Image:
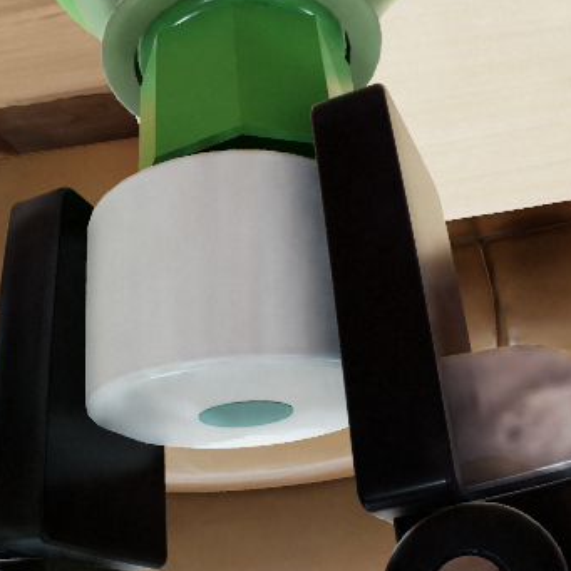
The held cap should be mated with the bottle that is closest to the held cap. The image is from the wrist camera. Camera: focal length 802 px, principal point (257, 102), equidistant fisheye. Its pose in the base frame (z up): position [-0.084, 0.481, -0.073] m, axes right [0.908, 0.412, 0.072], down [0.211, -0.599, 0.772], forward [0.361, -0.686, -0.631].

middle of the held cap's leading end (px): (230, 226)
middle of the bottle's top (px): (253, 195)
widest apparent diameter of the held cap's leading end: 282 px
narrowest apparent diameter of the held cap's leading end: 138 px
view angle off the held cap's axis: 61°
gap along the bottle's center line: 2.2 mm
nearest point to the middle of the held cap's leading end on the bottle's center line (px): (255, 213)
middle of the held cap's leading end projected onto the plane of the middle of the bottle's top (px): (229, 208)

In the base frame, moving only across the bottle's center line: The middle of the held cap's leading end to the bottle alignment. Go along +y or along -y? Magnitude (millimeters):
+y, 3.1 mm

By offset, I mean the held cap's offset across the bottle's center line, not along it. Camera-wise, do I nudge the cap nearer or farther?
nearer

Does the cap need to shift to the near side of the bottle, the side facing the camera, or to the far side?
near

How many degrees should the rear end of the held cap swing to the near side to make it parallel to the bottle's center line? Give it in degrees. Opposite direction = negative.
2

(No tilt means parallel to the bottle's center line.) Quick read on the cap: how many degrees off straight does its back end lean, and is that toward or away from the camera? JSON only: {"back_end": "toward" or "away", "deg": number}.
{"back_end": "away", "deg": 2}

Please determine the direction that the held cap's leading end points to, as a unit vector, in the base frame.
[-0.03, 0.02, -1.00]

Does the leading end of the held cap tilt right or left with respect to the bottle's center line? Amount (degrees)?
left, 1°
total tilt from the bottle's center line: 2°
